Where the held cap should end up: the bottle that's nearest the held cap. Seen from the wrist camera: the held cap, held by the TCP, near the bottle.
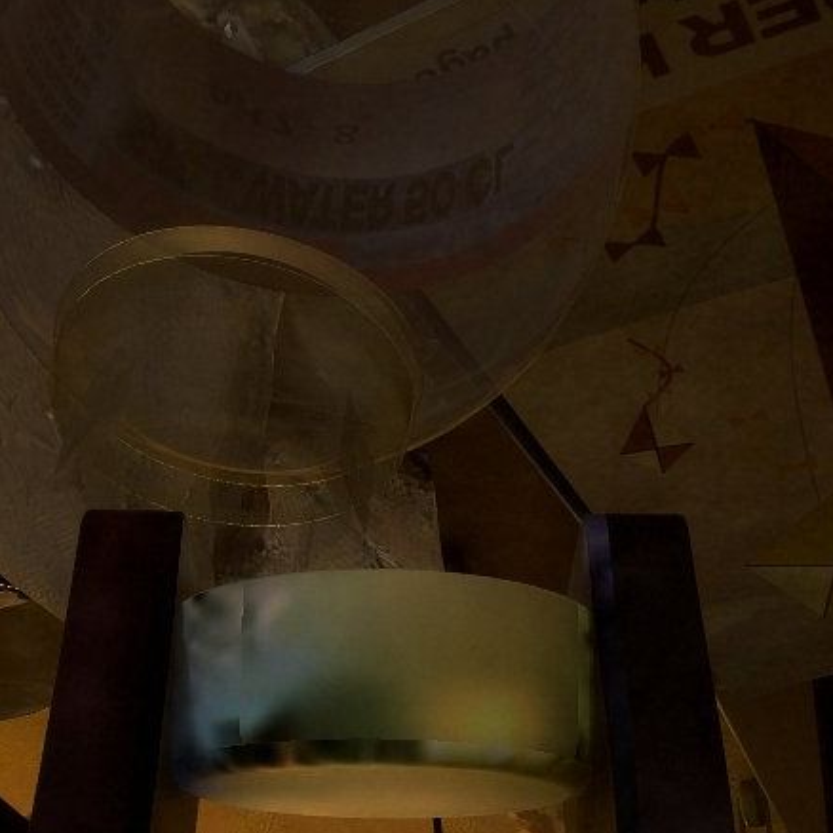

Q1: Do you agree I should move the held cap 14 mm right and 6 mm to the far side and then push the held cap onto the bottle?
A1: Not yet. That move goes the wrong way. Swing the held cap's rear end 7° left and 16° to the near side, pivoting on its leading end. Move the held cap 14 mm left and 6 mm to the far side. Then push it straight on.
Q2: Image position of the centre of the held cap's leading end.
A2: [383, 630]
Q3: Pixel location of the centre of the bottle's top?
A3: [211, 508]
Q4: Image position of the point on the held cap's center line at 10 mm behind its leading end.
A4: [381, 779]
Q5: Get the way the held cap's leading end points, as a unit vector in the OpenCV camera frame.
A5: [0.01, -0.94, 0.33]
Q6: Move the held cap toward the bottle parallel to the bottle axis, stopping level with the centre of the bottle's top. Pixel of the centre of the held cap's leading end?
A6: [399, 487]
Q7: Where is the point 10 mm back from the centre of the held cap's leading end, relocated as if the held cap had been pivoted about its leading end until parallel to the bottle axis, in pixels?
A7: [368, 765]
